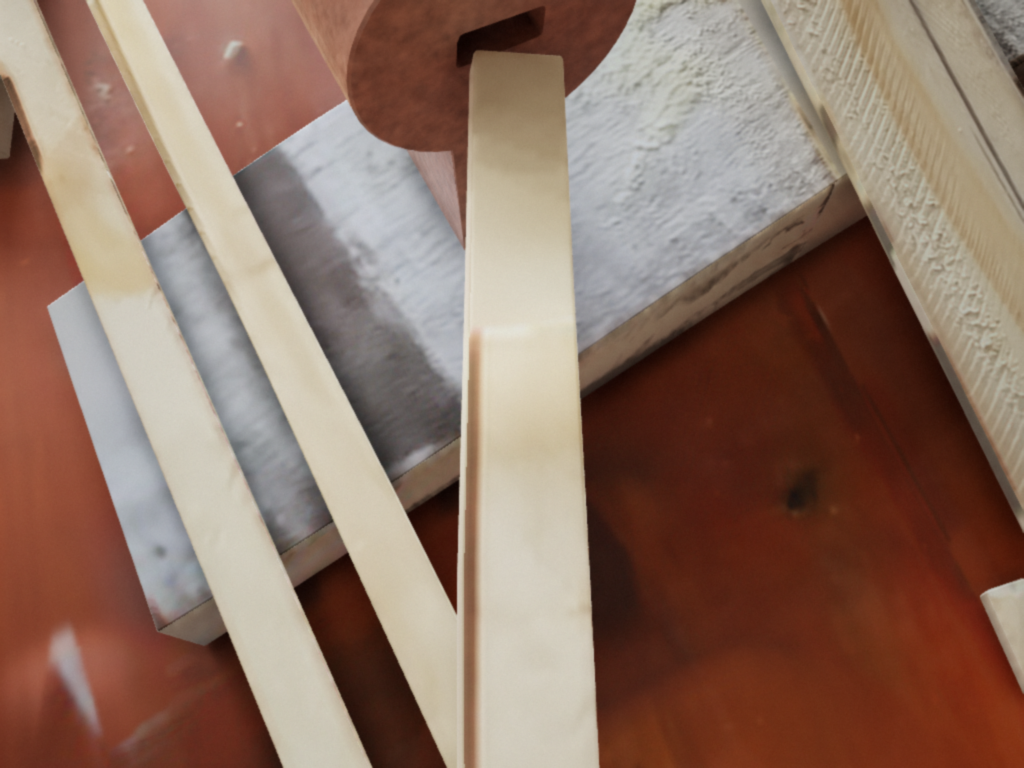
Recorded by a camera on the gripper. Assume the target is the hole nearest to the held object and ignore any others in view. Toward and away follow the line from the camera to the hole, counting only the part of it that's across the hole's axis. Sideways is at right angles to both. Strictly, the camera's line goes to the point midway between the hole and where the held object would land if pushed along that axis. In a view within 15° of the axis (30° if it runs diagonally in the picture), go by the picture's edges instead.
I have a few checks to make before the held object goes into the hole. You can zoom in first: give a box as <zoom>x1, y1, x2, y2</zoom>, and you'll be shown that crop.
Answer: <zoom>400, 0, 780, 380</zoom>
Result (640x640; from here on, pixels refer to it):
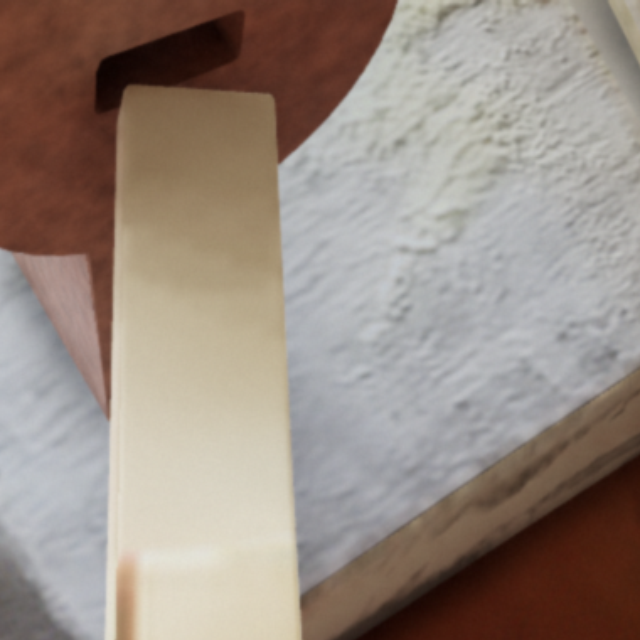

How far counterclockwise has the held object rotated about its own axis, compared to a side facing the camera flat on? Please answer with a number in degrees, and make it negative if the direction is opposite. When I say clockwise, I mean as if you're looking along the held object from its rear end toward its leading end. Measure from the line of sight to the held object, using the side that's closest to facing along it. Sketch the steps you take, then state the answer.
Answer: Across its leading end, its midline runs from (120, 96) to (269, 112)
Square to the camera, that would run from (119, 106) to (271, 102)
So it's rolled about 10° clockwise
Answer: -10

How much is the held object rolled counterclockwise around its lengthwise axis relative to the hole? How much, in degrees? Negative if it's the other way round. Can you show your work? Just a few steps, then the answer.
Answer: Across its leading end, its midline runs from (120, 96) to (269, 112)
Matched to the hole, that would run from (119, 102) to (271, 106)
So it's rolled about 6° clockwise
Answer: -6

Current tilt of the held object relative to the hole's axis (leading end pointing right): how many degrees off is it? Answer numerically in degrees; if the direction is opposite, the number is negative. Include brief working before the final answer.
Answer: Leading end at (195, 104)
50 mm back along its center line: (202, 504)
If it were straight, that would be at (429, 462)
The difference has a component of 208.1 px left
At about 10.31 px/mm, that's 208.1 / 10.31 = 20.2 mm
Its rear end leans asin(20.2 / 50) = 24° that way, so its leading end points right
Answer: 24

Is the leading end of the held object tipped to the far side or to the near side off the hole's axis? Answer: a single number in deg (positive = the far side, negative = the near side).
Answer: 12

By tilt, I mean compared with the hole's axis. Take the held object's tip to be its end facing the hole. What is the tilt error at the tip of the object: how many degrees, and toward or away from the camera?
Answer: 12° away from the camera

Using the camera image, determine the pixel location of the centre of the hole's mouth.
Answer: (169, 62)

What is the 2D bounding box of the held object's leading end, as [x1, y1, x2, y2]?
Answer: [116, 75, 275, 132]

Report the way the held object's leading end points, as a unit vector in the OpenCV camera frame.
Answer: [-0.01, -0.90, 0.44]

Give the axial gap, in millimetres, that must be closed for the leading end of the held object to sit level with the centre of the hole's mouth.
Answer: 6.7 mm
